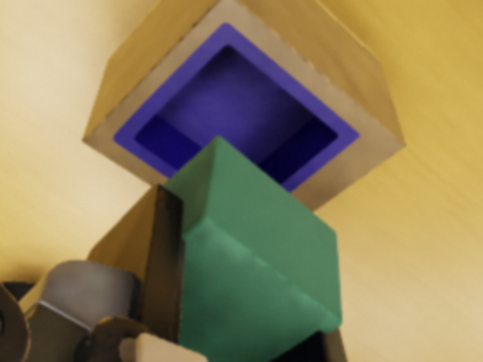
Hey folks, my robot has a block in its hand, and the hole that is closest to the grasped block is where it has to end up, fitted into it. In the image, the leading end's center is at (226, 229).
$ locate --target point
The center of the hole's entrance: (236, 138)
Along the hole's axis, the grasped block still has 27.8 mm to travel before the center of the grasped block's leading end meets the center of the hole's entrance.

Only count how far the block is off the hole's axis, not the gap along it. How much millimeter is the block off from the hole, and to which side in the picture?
2 mm to the left

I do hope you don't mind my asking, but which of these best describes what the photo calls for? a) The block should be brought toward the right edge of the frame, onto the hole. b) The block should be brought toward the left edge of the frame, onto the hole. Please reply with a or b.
a

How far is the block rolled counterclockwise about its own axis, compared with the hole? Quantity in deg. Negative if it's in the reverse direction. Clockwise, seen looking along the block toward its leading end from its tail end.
-1

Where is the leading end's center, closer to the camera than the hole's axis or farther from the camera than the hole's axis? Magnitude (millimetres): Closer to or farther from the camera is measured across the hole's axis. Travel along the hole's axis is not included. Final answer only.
3 mm farther

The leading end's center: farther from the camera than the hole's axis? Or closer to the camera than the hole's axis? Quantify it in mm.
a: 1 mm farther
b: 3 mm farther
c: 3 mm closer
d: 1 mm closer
b

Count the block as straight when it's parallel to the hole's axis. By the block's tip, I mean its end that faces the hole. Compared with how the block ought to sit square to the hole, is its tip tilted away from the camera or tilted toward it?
Away from the camera
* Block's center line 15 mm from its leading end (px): (222, 279)
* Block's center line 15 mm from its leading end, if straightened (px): (224, 284)
